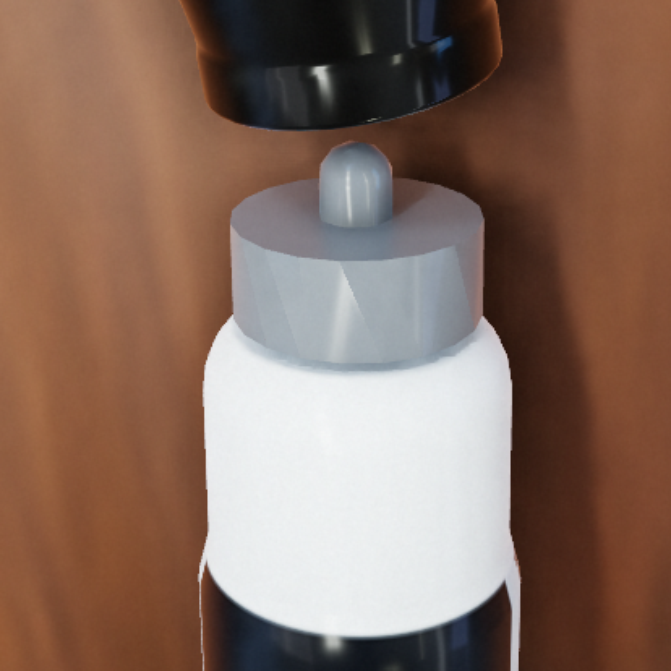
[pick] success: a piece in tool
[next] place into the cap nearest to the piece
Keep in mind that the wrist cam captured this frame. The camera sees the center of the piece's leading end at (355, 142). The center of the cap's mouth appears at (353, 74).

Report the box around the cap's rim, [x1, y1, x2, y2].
[220, 29, 486, 127]

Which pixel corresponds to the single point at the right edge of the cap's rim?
(488, 52)

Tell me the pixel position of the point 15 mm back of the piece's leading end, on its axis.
(358, 410)

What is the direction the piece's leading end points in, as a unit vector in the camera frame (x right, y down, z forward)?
[-0.02, -0.97, -0.26]

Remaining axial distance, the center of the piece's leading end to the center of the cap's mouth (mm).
3.1 mm

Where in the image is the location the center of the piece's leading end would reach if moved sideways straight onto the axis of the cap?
(362, 130)

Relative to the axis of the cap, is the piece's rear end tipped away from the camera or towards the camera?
towards

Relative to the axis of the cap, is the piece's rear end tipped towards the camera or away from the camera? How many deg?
5° towards

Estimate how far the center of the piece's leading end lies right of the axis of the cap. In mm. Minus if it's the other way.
-0.4

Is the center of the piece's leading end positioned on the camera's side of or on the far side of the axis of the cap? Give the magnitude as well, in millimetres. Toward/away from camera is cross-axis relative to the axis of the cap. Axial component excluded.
1.5 mm to the camera's side

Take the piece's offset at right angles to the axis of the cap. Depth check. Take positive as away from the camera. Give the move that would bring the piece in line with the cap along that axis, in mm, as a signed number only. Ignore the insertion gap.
+1.5

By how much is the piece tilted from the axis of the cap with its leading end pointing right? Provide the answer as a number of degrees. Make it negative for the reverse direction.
+8

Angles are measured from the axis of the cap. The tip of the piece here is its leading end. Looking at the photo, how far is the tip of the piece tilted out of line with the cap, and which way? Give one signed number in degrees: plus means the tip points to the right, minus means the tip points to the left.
8°
